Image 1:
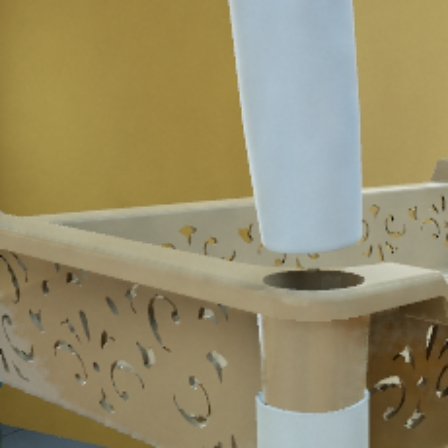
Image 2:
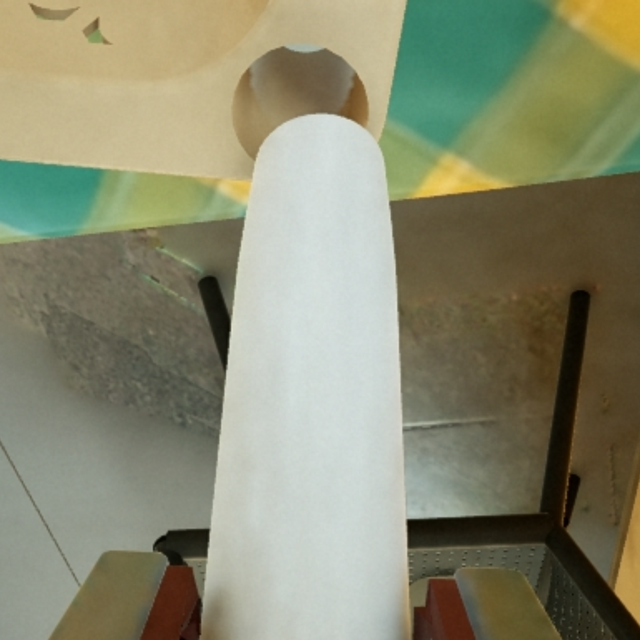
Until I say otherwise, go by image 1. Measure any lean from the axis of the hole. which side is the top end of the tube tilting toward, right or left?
left

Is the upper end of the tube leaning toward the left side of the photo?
Yes

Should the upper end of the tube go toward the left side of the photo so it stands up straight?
No

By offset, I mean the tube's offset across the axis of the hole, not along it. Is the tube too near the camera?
Yes

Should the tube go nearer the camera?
No

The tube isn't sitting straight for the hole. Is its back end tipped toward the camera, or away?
Toward

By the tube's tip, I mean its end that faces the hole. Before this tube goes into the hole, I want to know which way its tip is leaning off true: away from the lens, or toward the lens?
Away from the lens
